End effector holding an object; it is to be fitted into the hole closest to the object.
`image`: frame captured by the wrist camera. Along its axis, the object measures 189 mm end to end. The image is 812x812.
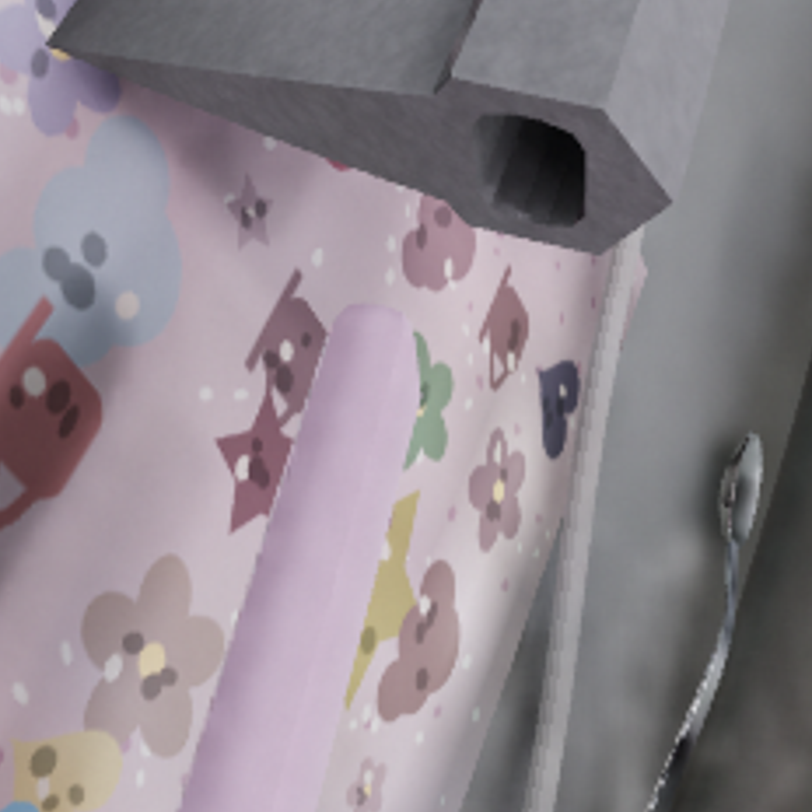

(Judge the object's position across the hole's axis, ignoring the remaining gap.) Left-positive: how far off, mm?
7.4 mm
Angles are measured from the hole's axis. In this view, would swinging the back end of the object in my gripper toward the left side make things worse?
No
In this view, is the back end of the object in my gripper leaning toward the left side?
No
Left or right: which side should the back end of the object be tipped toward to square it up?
Left
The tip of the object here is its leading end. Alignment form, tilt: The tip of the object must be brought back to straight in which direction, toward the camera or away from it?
The tip must be brought back 9° toward the camera.
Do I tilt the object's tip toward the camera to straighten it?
Yes.
